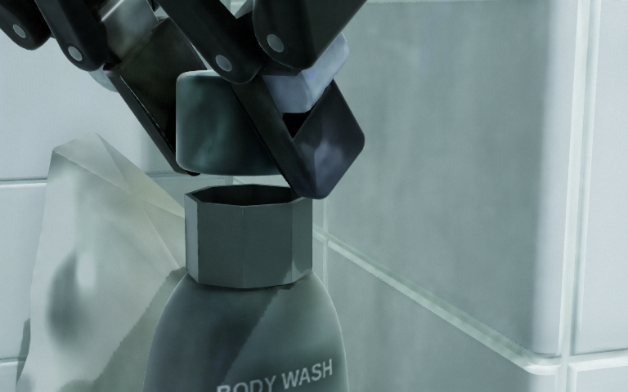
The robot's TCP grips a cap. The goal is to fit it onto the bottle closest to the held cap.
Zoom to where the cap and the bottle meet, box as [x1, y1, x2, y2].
[150, 60, 370, 280]
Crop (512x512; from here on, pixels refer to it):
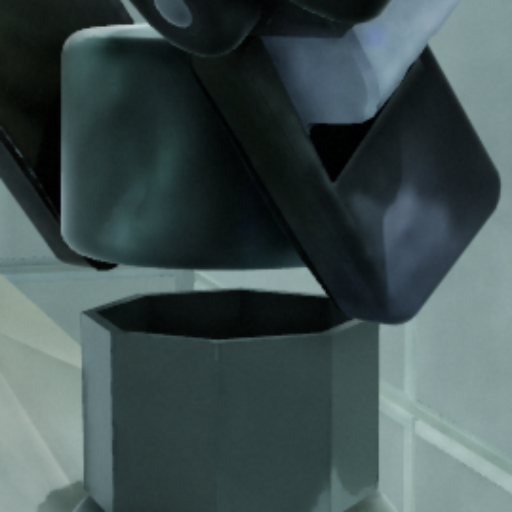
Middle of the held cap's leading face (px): (234, 249)
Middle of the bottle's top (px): (228, 312)
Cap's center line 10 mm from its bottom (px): (234, 155)
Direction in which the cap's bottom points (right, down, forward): [-0.02, 0.99, 0.17]
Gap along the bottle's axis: 7 mm
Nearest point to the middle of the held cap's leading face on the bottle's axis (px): (228, 251)
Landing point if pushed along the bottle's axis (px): (234, 309)
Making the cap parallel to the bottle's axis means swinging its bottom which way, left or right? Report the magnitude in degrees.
1 degree right
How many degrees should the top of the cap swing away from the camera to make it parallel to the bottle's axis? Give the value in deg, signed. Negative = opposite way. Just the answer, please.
-1
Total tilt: 1 degree
